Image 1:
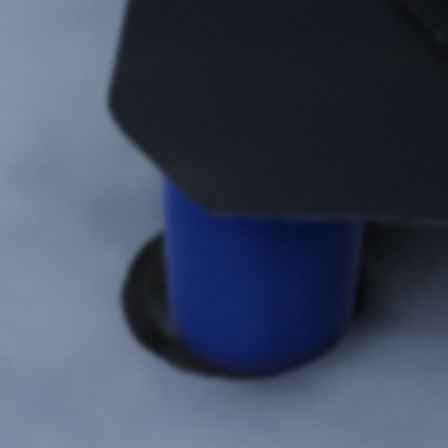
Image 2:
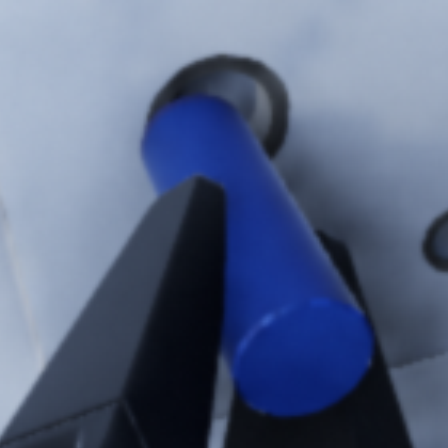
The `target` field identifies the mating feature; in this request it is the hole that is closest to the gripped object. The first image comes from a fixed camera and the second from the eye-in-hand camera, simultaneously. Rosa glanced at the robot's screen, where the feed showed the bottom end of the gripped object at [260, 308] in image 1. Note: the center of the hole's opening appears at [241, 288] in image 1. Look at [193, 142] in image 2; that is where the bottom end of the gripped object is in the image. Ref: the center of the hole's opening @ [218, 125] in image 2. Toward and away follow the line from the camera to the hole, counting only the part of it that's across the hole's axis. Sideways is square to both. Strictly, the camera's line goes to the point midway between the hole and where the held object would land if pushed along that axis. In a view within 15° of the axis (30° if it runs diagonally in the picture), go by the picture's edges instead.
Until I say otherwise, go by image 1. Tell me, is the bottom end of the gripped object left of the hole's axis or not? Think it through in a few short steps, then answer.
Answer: Leading end at [260, 308], hole at [241, 288]
Gap along the axis ≈ 1.4 mm
Pushed straight in, it lands at [260, 319]
Its miss has a component of 18.0 px right
Scale that way ≈ 11.17 px/mm
Offset = 18.0 / 11.17 = 1.6 mm
So: No
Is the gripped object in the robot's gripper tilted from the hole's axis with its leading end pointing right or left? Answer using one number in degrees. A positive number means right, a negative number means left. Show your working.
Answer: Leading end at [260, 308]
10 mm back along its center line: [262, 224]
If it were straight, that would be at [257, 222]
The difference has a component of 4.5 px right
At about 12.35 px/mm, that's 4.5 / 12.35 = 0.4 mm
Its rear end leans asin(0.4 / 10) = 2° that way, so its leading end points left
So: -2
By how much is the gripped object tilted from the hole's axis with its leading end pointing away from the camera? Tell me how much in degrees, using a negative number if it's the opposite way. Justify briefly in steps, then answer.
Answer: If it were straight, the gripped object would be seen about 44° from end-on
It's seen about 43° from end-on
Its rear end leans 44 - 43 = 1° toward the camera, so its leading end points away from the camera
So: +1
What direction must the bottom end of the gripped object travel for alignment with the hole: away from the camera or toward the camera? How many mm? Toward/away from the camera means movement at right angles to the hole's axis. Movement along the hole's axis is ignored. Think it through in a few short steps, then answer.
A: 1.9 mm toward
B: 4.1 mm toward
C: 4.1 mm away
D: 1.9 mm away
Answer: Image 1: leading end at [260, 308], hole at [241, 288]
Image 2: leading end at [193, 142], hole at [218, 125]
Let g be the gap along the axis, d the offset away from image 1's camera, and s the offset to the right in image 1
s ≈ 1.6 mm
In image 1 it looks -1.9 mm out along the axis: 0.71 g + 0.71 d - 0.01 s = -1.9
In image 2 it looks -4.3 mm across the axis (right is positive): 0.86 d - 0.5 s = -4.3
Solving: g = 1.4 mm, d = -4.1 mm
So: C
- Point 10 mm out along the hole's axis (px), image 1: [237, 204]
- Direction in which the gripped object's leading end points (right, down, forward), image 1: [0.12, 0.56, 0.82]
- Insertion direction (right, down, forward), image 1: [0.15, 0.57, 0.81]
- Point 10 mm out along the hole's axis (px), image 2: [238, 156]
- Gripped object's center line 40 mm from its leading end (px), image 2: [277, 309]
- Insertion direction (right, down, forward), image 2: [-0.24, -0.45, 0.86]
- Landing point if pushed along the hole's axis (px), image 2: [191, 138]
